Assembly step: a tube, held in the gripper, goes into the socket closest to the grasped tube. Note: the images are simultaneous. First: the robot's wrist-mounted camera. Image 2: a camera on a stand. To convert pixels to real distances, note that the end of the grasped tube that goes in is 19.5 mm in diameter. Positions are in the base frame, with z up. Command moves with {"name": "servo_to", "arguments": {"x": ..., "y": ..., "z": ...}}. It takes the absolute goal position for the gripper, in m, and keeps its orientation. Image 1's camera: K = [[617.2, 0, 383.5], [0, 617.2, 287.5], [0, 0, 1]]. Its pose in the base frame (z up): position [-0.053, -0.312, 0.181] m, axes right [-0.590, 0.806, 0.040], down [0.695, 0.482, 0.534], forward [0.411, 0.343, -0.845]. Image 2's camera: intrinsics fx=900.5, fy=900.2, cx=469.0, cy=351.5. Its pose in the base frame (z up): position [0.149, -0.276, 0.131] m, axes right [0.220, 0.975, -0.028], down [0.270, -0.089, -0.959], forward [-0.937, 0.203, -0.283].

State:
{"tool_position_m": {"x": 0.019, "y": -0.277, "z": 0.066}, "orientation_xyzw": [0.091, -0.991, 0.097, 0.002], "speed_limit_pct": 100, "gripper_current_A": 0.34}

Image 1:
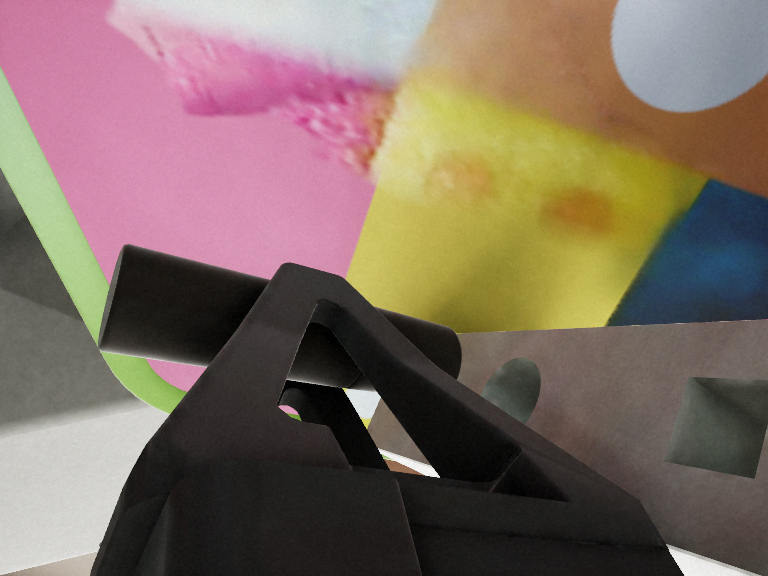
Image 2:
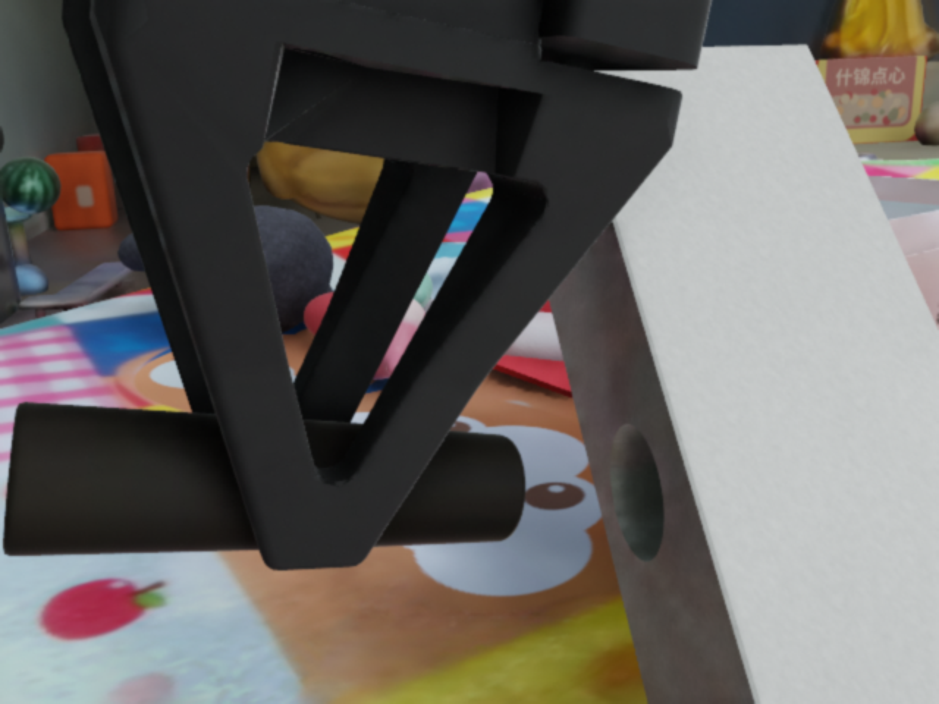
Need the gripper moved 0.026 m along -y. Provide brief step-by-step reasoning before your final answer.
Now at {"x": 0.019, "y": -0.277, "z": 0.066}
Move by {"x": 0.000, "y": -0.026, "z": 0.000}
x: 0.019 + 0.000 = 0.019
y: -0.277 - 0.026 = -0.303
z: 0.066 + 0.000 = 0.066
Final answer: {"name": "servo_to", "arguments": {"x": 0.019, "y": -0.303, "z": 0.066}}

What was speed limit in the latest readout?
100%
